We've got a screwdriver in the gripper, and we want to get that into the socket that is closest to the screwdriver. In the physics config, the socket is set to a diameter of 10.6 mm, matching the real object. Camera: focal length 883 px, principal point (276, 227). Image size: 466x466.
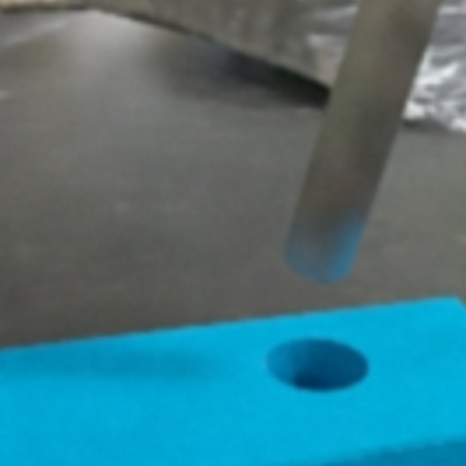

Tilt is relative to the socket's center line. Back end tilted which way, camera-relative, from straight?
Toward the camera.
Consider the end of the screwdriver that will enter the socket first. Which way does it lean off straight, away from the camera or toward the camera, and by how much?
Away from the camera, 4°
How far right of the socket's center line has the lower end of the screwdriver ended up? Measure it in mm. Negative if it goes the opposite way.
-0.8
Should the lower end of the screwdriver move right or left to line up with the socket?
Right
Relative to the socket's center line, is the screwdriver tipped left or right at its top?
Right
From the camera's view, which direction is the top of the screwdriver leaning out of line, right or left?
Right
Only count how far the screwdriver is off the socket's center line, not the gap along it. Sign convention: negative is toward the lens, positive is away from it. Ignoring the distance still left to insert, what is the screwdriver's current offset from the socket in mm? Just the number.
-2.3
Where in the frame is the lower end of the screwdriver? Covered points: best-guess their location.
(313, 266)
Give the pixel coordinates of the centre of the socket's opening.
(316, 363)
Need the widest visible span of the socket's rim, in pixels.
105 px
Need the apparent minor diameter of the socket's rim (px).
53 px
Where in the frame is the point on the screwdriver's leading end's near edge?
(312, 283)
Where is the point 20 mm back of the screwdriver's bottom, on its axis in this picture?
(379, 67)
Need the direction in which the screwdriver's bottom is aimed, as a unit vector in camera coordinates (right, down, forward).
[-0.26, 0.86, 0.43]
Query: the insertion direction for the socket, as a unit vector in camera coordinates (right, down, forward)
[-0.03, 0.93, 0.37]
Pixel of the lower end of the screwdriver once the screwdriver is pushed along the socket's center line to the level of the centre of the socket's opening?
(308, 374)
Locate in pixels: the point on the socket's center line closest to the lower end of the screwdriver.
(322, 257)
